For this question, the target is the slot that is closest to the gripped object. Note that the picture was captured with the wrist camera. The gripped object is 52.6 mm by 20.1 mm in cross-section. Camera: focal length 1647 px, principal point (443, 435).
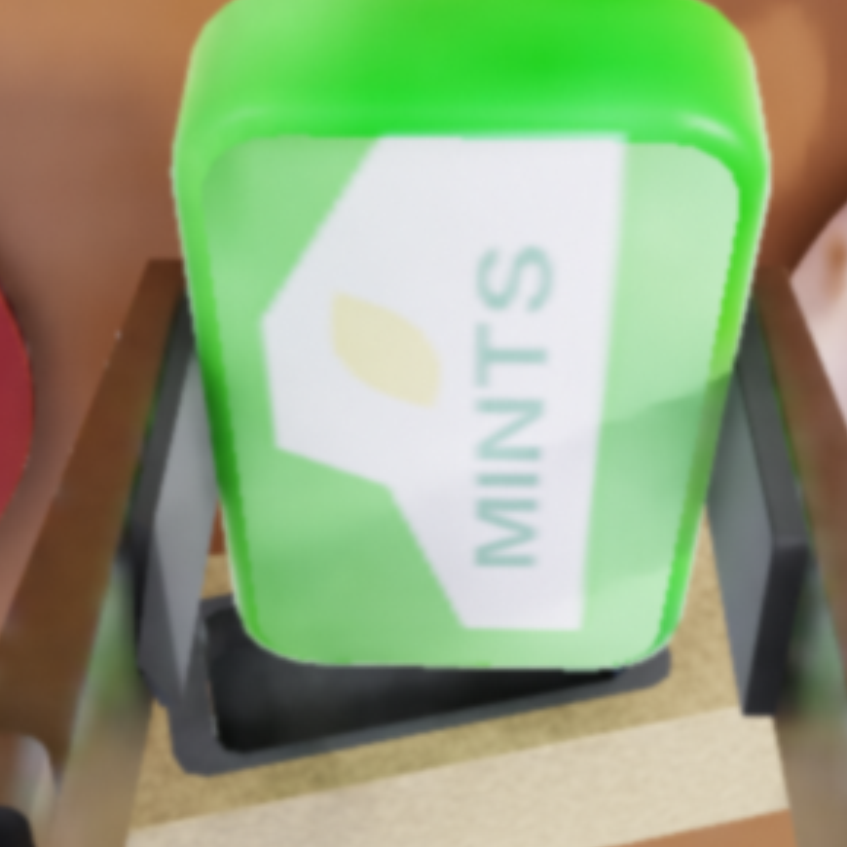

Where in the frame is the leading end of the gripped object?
(458, 609)
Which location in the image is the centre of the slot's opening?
(412, 644)
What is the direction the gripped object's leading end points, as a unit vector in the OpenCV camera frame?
[-0.01, 0.66, 0.75]
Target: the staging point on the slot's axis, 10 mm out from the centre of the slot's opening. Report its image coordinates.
(411, 602)
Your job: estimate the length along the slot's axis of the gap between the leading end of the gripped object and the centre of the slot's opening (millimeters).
12.5 mm
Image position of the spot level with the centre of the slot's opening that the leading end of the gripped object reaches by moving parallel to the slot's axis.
(457, 661)
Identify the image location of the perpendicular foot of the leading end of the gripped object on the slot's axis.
(411, 591)
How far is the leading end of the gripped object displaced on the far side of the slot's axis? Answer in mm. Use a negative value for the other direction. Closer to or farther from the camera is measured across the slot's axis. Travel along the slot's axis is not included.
-2.6
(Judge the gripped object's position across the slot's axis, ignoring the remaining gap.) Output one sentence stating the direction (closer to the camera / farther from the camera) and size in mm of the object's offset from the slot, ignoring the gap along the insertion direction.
The object is 2.6 mm closer to the camera.
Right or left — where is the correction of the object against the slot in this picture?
Left
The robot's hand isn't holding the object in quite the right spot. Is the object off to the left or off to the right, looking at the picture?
It's off to the right.
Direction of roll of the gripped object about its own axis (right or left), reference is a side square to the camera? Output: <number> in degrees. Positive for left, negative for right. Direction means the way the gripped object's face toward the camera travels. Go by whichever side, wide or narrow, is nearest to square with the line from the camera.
-1
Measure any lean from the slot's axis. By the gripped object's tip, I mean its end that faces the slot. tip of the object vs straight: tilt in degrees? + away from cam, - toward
-2°
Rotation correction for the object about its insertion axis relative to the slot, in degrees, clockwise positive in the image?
-14
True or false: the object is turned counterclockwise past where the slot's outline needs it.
False
